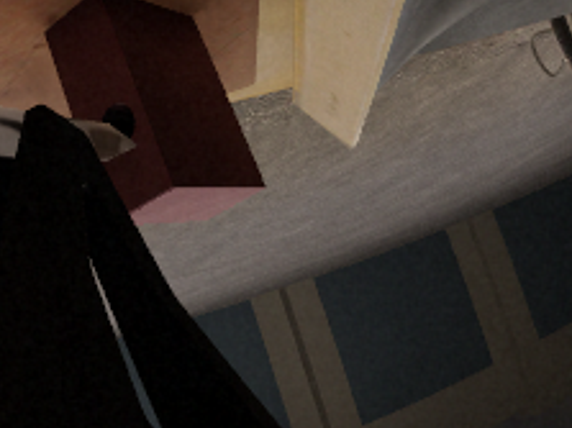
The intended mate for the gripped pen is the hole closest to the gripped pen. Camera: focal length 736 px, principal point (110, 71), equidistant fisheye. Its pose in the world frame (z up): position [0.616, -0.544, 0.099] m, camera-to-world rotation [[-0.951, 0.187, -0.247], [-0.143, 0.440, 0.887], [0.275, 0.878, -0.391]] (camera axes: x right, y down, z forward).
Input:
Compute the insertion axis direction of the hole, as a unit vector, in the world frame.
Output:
[-0.78, 0.62, 0.00]
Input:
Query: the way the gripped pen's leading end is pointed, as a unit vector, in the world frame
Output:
[-0.61, 0.78, -0.12]
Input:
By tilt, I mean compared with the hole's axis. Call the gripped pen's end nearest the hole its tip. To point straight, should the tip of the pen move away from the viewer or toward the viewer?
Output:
toward
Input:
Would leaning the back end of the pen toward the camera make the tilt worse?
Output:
Yes
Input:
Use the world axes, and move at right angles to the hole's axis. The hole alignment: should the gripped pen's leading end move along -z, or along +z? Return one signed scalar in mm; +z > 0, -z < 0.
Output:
-7
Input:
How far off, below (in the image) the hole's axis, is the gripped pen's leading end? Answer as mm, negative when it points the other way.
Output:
4
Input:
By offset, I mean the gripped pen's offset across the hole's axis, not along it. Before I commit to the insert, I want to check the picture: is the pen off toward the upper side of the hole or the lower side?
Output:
It's off toward the lower side in the picture.
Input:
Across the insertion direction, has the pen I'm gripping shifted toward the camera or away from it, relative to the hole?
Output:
It has shifted toward the camera.
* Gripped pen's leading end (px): (134, 145)
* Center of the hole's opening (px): (117, 125)
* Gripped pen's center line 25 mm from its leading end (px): (82, 140)
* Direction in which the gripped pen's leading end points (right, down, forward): [0.43, 0.13, 0.89]
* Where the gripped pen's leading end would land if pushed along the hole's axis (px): (141, 145)
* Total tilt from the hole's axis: 15°
